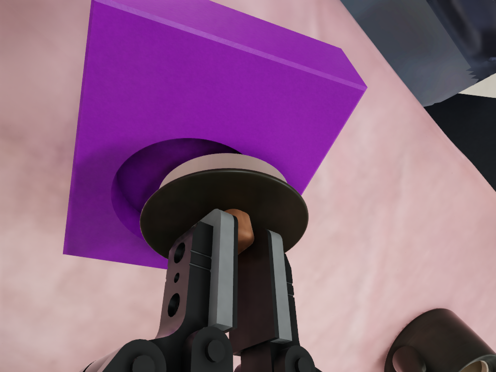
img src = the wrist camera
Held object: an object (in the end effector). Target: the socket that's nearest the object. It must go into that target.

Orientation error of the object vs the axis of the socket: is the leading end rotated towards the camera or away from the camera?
Towards

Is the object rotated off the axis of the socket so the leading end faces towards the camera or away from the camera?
Towards

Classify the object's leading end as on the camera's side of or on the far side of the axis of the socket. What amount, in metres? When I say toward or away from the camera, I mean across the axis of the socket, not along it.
Camera's side, 0.0054 m

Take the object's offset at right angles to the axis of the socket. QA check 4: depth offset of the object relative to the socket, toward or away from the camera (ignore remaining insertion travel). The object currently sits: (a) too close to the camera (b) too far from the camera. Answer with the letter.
a

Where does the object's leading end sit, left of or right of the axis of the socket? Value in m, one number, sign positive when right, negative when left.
0.0131

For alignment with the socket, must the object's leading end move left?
Yes

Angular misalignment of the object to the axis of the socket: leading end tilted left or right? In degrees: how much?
Right, 1 deg

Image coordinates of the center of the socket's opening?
(190, 201)

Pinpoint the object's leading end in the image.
(224, 199)

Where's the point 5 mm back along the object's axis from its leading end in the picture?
(224, 209)

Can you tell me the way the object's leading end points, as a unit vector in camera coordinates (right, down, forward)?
[-0.07, -0.75, 0.66]
